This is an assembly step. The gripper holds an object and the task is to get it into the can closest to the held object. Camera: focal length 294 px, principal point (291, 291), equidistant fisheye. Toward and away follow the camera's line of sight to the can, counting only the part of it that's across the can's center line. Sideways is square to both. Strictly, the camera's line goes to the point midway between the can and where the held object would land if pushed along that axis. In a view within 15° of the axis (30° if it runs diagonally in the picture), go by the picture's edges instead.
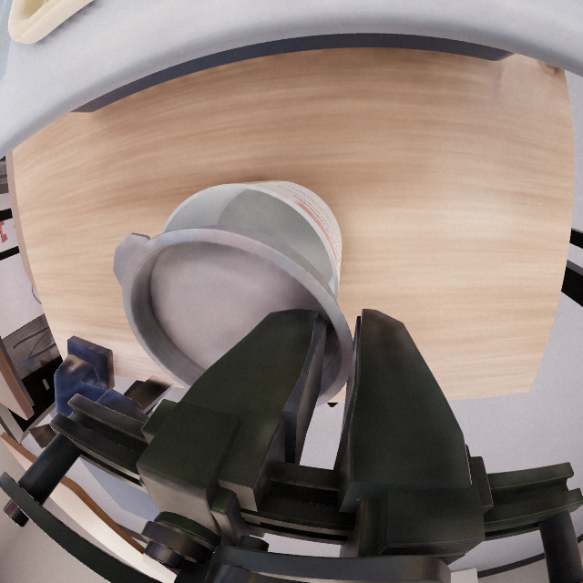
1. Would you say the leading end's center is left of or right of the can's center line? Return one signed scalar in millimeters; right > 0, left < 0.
7.3

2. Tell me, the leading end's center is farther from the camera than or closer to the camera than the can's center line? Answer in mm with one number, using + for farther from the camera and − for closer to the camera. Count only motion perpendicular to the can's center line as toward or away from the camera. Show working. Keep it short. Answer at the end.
Leading end at (238, 320), can at (236, 285)
Gap along the axis ≈ 10.3 mm
Pushed straight in, it lands at (249, 306)
Its miss has a component of 6.8 px farther from the camera
Scale that way ≈ 2.73 px/mm
Offset = 6.8 / 2.73 = 2.5 mm
So: 2.5

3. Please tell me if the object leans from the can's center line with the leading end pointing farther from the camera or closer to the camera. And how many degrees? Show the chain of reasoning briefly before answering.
If it were straight, the object would be seen about 35° from end-on
It's seen about 47° from end-on
Its rear end leans 47 - 35 = 12° farther from the camera, so its leading end points closer to the camera
So: 12° closer
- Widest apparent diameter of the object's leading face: 204 px
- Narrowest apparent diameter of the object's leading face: 145 px
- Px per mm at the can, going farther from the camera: 2.8
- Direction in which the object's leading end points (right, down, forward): [0.21, -0.57, 0.80]
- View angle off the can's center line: 30°
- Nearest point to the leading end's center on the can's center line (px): (224, 298)
